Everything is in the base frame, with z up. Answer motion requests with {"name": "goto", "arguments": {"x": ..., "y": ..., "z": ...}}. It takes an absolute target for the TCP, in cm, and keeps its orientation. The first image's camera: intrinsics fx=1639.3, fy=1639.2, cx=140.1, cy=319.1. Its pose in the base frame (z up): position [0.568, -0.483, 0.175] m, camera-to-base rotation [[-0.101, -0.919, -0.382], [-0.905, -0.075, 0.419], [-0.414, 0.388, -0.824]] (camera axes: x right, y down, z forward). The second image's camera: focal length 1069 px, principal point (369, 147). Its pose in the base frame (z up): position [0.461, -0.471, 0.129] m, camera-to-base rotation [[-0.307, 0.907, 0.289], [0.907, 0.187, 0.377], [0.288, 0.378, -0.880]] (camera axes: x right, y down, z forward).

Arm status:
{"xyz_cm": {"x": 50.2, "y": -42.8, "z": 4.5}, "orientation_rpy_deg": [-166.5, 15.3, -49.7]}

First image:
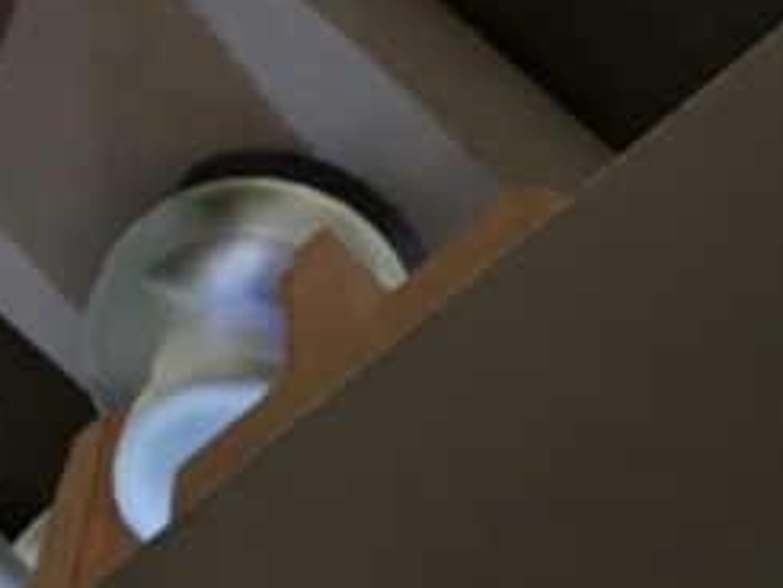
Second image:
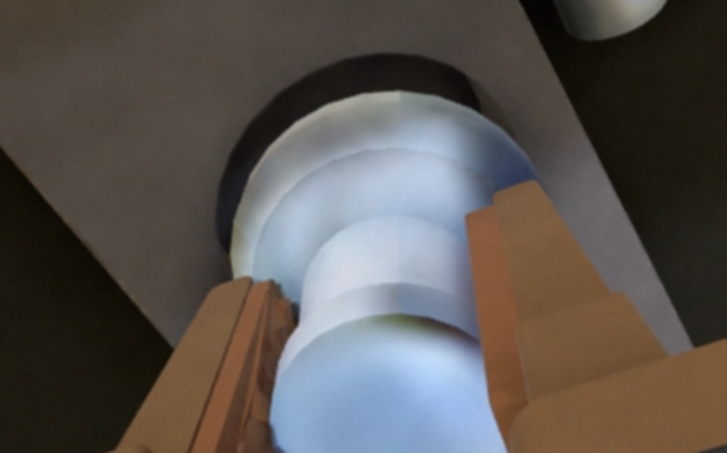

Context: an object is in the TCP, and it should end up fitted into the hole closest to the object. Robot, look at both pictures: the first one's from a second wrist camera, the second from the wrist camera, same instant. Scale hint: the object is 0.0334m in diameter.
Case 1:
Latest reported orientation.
[-166.5, 15.3, -49.7]
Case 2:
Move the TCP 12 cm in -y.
{"name": "goto", "arguments": {"x": 50.2, "y": -54.8, "z": 4.5}}
